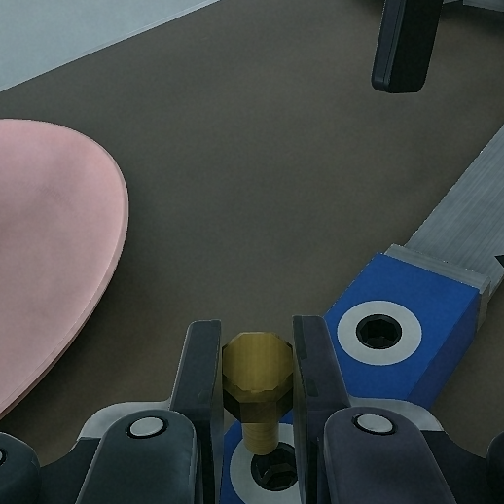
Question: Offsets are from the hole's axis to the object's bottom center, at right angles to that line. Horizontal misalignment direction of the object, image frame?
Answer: left

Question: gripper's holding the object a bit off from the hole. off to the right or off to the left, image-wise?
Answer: to the left

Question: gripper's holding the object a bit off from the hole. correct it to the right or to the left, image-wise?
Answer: to the right

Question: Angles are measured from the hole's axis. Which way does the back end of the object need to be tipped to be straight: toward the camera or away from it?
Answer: The back end needs to be tipped away from the camera.

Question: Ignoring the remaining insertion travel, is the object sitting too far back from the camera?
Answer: Yes.

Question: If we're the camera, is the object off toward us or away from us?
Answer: away from us

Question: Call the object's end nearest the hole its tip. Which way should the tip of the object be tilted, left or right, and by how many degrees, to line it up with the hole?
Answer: Right, 7 degrees
